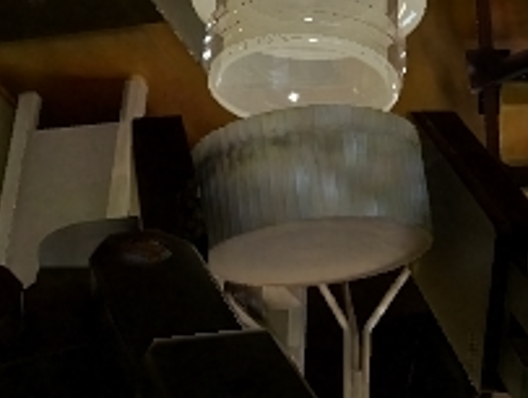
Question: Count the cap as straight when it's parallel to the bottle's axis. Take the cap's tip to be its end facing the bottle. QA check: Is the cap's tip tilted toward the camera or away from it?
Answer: The tip is tilted 3.2° toward the camera.
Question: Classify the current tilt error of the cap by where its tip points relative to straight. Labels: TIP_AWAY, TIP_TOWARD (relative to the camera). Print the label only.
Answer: TIP_TOWARD
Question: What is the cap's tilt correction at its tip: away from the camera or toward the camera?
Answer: The tip needs 3.2° away from the camera.
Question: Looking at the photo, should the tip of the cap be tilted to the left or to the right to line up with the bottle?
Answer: To the right.
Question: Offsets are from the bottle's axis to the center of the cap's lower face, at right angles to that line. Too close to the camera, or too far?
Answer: Too far.
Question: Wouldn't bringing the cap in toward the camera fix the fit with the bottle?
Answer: Yes
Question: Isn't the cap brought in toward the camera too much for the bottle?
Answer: No
